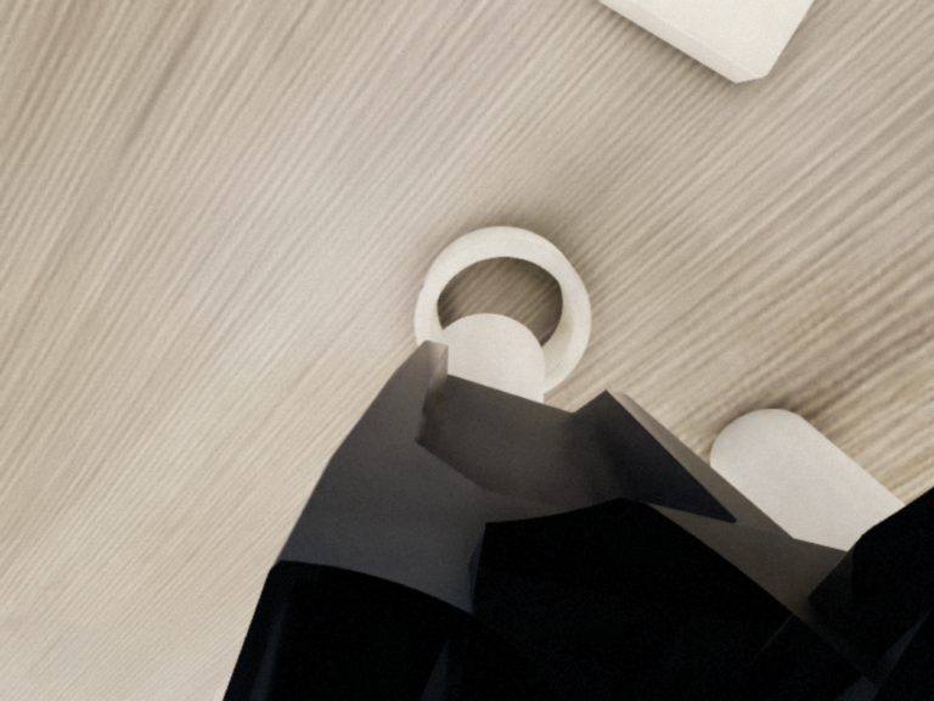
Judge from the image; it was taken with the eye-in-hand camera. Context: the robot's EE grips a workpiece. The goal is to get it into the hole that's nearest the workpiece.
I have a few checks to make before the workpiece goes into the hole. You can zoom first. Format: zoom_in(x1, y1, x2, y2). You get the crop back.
zoom_in(340, 200, 640, 500)
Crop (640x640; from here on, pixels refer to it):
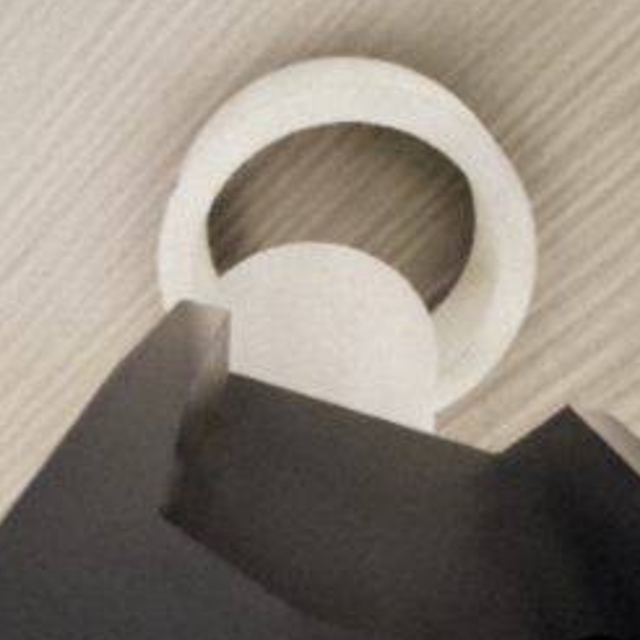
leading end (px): [310, 359]
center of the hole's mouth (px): [346, 272]
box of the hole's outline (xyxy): [197, 122, 497, 406]
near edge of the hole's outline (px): [334, 122]
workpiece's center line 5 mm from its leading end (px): [312, 382]
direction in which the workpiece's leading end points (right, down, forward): [0.00, -0.39, 0.92]
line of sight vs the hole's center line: 21.1°
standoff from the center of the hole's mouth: 14.7 mm
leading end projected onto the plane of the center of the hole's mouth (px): [307, 301]
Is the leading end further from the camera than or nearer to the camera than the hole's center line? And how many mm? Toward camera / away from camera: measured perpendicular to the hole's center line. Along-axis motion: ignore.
further, 3.0 mm
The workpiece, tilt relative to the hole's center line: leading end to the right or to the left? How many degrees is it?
left, 1.2°
